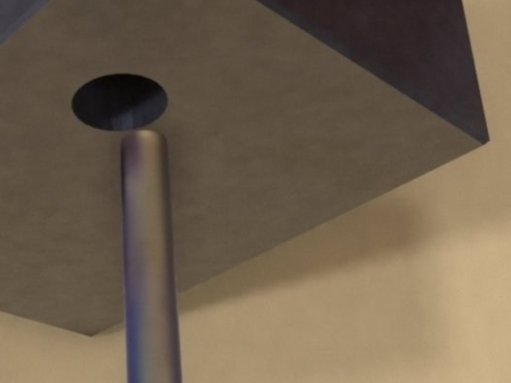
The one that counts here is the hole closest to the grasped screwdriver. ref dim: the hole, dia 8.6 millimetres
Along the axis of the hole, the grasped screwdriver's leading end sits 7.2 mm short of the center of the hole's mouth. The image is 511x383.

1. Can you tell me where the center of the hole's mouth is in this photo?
(119, 103)
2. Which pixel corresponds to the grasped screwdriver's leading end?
(143, 144)
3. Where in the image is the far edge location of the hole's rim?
(121, 131)
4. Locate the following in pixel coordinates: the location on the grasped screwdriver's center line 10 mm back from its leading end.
(148, 253)
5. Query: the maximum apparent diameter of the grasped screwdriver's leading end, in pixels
49
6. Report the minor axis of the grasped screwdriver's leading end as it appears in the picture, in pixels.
27
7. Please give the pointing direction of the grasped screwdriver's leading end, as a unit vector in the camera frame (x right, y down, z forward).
[-0.03, -0.94, 0.34]
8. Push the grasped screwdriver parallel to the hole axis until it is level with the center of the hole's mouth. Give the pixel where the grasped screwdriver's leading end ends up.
(139, 71)
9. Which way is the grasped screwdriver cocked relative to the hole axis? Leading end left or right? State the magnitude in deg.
1 degree right
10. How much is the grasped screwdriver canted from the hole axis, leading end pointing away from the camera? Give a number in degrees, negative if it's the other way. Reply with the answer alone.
0
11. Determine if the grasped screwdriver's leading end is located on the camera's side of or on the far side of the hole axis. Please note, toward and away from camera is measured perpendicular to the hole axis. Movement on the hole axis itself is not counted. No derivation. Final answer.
Camera's side
